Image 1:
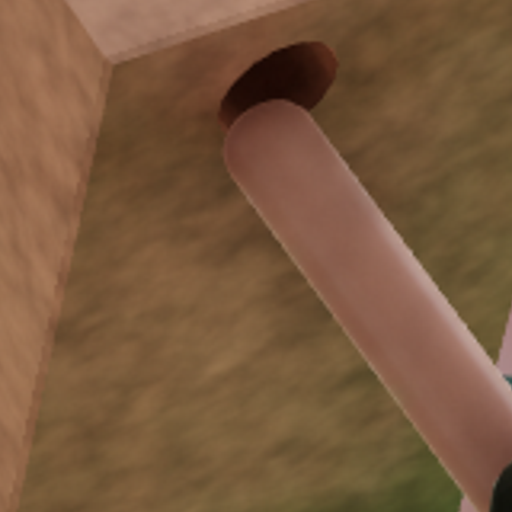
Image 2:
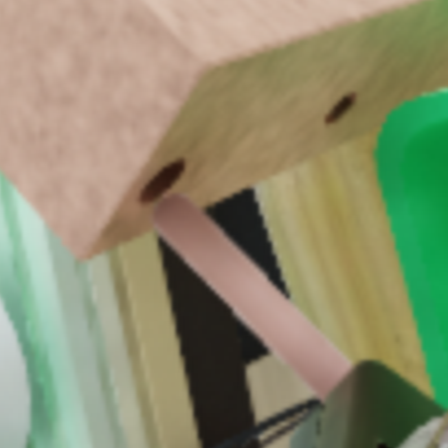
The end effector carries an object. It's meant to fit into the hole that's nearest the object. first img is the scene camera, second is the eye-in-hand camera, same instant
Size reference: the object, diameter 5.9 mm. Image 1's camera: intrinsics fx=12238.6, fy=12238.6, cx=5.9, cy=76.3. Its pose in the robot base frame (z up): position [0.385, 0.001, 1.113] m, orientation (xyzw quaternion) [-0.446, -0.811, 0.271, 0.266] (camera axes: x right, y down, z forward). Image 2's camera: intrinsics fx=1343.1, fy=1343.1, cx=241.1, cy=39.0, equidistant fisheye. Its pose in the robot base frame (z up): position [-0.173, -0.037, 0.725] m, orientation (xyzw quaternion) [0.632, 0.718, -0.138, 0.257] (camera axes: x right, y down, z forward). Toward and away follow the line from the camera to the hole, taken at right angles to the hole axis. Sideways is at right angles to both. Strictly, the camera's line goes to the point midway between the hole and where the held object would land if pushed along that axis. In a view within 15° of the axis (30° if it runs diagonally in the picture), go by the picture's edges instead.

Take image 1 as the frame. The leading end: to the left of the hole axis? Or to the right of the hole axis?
left
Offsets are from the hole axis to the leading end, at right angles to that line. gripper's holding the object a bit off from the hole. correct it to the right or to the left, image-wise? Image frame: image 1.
to the right
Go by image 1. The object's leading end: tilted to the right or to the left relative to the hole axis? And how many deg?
left, 1°
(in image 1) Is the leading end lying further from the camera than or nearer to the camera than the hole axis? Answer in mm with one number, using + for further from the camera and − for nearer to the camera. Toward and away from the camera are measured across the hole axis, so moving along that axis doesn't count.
-1.1
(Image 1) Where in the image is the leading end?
(253, 122)
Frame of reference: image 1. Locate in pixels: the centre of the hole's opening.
(277, 90)
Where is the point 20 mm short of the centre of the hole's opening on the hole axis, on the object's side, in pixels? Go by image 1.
(442, 324)
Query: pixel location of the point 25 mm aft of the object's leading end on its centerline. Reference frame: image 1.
(468, 414)
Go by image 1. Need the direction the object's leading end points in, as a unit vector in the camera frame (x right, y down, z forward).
[-0.50, -0.69, 0.52]
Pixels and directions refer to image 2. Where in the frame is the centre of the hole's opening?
(162, 182)
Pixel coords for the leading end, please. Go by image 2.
(161, 202)
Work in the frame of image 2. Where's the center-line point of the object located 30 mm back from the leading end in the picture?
(320, 365)
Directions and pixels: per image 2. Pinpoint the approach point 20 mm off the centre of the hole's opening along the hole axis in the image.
(265, 292)
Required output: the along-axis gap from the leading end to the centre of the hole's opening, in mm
1.5 mm
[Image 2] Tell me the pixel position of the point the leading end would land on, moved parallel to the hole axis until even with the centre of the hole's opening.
(154, 194)
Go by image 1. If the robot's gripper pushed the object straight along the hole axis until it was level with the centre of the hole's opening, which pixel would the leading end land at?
(241, 104)
